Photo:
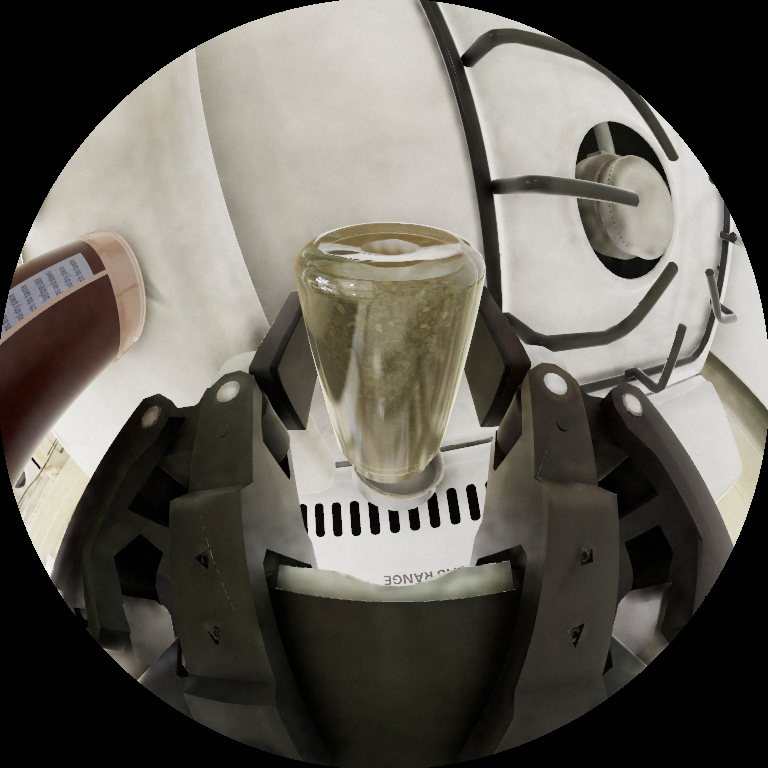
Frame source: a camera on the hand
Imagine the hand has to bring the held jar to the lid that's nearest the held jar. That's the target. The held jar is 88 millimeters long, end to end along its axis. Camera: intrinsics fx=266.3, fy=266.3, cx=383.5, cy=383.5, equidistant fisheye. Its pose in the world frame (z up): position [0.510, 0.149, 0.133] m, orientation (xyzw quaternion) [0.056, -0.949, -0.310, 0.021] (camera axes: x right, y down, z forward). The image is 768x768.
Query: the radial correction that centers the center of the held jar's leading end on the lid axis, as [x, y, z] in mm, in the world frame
[-6.4, 0.0, 0.1]
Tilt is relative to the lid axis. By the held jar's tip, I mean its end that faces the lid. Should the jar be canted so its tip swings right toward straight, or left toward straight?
Left
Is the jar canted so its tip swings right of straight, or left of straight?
Right
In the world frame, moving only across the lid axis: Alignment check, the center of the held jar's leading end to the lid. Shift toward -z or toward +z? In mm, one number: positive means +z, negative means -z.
0.1
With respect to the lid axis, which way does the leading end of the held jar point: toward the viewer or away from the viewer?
away
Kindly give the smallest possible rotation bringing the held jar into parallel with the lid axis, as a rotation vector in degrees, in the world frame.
[11, 0, -8]
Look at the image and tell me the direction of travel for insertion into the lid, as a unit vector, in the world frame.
[0.00, 1.00, 0.01]
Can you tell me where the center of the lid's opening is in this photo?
(399, 458)
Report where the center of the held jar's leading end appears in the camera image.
(389, 442)
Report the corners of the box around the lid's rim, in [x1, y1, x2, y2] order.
[357, 428, 440, 494]
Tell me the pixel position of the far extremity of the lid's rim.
(405, 429)
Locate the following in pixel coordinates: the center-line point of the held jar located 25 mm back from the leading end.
(389, 409)
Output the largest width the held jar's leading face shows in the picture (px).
89 px
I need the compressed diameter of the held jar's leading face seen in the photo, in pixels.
76 px
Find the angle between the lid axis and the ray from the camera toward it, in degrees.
39°
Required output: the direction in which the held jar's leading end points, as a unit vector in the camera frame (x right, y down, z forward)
[0.01, 0.68, 0.73]
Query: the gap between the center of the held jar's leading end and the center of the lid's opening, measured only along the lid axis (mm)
11.0 mm
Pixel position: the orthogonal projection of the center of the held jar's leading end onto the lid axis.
(403, 443)
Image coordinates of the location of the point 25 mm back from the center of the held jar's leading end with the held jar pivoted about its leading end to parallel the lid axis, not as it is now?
(398, 400)
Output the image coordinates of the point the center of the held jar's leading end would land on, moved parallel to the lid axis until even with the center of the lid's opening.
(386, 457)
